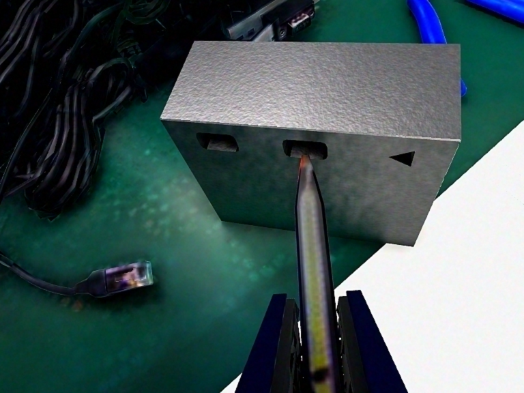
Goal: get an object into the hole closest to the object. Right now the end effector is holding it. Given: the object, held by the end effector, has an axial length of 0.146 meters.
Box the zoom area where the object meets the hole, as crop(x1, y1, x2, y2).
crop(220, 90, 370, 240)
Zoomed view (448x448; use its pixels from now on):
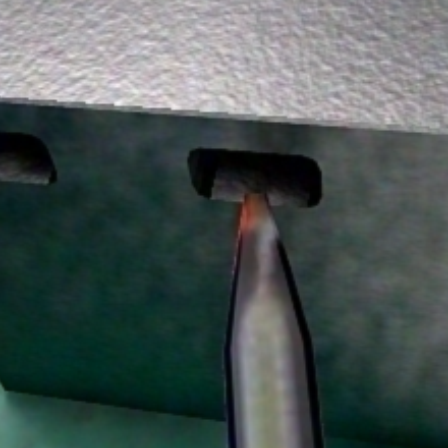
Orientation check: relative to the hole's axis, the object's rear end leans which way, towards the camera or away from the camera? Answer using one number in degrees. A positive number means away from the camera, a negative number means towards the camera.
-1
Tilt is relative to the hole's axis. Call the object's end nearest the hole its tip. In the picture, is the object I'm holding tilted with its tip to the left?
Yes
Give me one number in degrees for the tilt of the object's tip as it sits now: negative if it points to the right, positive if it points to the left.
+14°
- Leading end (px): [255, 195]
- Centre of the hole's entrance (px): [254, 178]
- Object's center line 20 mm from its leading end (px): [268, 350]
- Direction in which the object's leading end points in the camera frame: [-0.01, -0.88, 0.47]
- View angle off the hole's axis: 55°
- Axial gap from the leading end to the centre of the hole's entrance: 2.3 mm
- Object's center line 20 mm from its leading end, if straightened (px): [223, 346]
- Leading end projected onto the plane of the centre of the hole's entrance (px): [259, 179]
